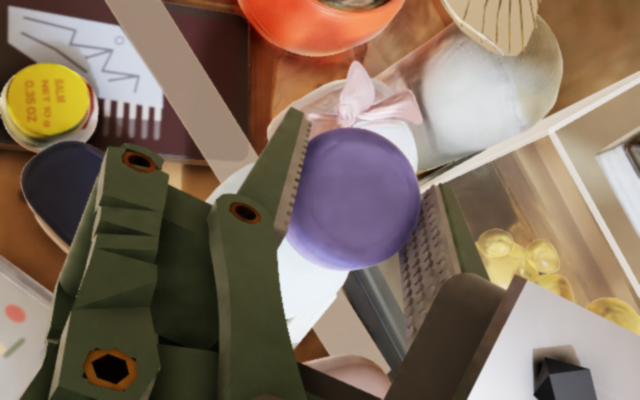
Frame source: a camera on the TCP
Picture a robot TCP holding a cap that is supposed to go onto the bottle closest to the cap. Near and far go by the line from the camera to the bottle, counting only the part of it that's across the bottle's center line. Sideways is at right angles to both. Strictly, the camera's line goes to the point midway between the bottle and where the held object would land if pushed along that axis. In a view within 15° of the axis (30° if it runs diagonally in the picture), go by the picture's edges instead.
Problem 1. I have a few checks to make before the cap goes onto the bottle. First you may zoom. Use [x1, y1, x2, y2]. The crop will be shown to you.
[170, 60, 430, 320]
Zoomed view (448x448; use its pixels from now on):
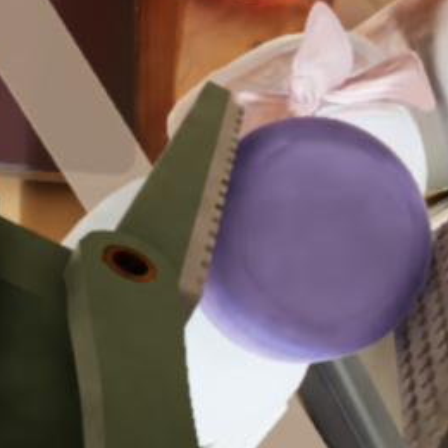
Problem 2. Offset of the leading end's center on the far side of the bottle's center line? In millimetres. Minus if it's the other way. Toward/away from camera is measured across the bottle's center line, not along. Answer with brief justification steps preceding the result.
Leading end at x=295, y=247, bottle at x=257, y=266
Gap along the axis ≈ 28.8 mm
Pushed straight on, it lands at x=241, y=277
Its miss has a component of 19.0 px towards the camera
Scale that way ≈ 4.44 px/mm
Offset = 19.0 / 4.44 = 4.3 mm
=> -4.3
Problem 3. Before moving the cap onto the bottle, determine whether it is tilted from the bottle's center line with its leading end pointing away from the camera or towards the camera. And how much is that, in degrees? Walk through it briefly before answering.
If it were straight, the cap would be seen about 26° from end-on
It's seen about 19° from end-on
Its back end leans 26 - 19 = 7° towards the camera, so its leading end points away from the camera
=> 7 deg away
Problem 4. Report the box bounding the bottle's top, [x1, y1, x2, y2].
[169, 179, 340, 357]
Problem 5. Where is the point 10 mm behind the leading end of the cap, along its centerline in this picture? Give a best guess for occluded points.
x=311, y=237
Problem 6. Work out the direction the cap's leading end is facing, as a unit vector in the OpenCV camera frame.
[-0.25, 0.17, 0.95]
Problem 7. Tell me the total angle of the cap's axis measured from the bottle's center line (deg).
7
